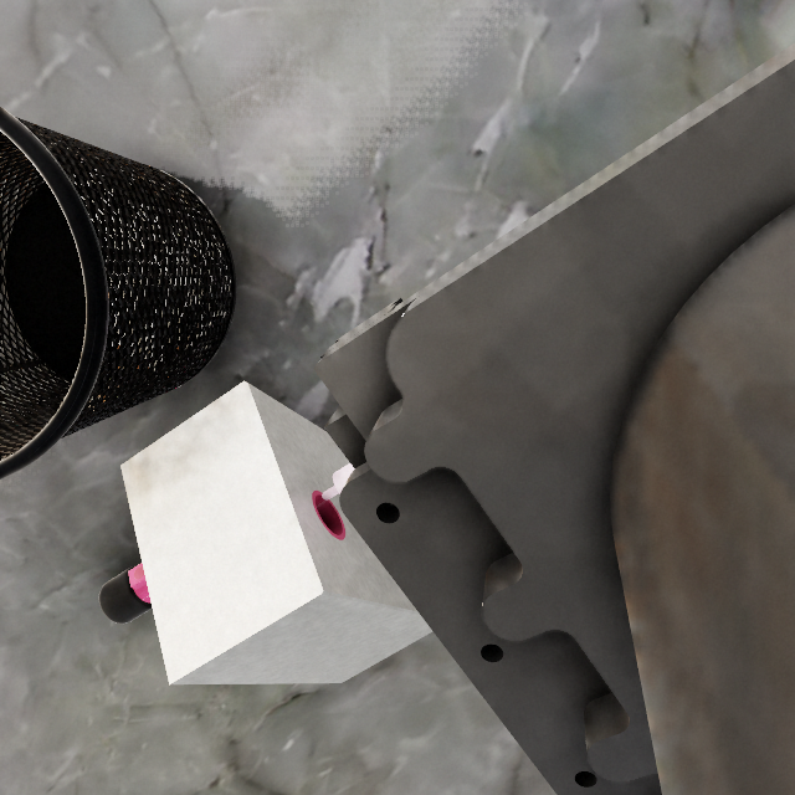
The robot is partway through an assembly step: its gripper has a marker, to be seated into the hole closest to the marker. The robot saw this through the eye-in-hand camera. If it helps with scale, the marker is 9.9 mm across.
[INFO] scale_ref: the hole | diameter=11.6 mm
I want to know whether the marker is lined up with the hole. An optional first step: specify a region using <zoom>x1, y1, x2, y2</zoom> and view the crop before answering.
<zoom>260, 450, 390, 580</zoom>
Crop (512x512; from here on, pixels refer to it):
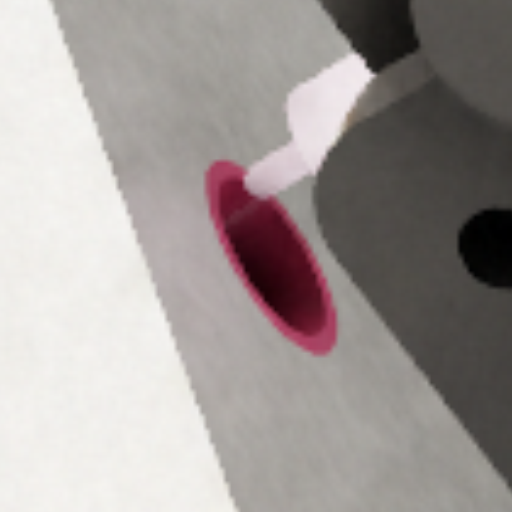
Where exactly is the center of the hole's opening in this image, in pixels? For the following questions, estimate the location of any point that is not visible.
(272, 256)
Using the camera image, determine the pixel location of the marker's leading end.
(249, 188)
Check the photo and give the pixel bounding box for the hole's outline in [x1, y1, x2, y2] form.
[217, 177, 325, 336]
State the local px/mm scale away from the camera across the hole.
5.4
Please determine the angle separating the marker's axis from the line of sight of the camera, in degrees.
65
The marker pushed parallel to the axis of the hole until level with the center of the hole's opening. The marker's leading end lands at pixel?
(234, 198)
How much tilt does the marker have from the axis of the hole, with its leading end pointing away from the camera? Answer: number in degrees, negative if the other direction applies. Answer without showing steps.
+5
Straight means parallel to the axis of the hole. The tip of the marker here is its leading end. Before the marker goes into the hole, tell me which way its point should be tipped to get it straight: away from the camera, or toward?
Toward
